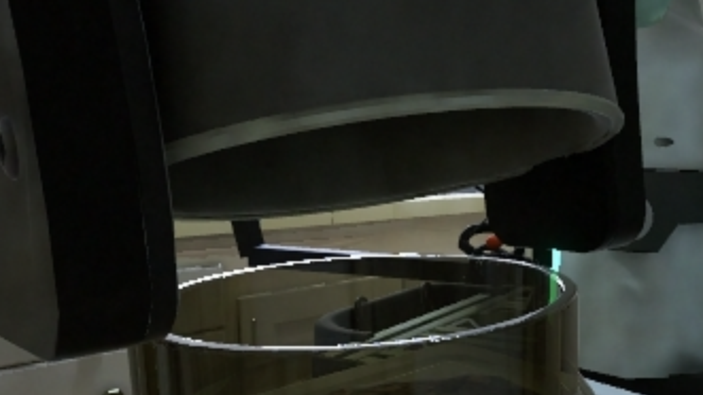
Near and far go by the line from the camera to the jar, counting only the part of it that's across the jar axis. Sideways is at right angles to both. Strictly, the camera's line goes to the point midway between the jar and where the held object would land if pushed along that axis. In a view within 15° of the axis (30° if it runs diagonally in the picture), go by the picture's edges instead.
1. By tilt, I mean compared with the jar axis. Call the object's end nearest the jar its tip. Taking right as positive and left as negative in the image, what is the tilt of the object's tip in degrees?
9°
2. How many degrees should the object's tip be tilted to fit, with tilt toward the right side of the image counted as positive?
-9°
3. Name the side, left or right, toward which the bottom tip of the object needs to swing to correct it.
left
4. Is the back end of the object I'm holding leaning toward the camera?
No.
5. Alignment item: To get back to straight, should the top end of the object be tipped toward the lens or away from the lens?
The top end should be tipped 14° toward the lens.
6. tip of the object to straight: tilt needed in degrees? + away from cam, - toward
+14°
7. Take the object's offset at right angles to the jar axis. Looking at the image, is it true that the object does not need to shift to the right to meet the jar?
Yes
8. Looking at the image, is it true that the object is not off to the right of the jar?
No
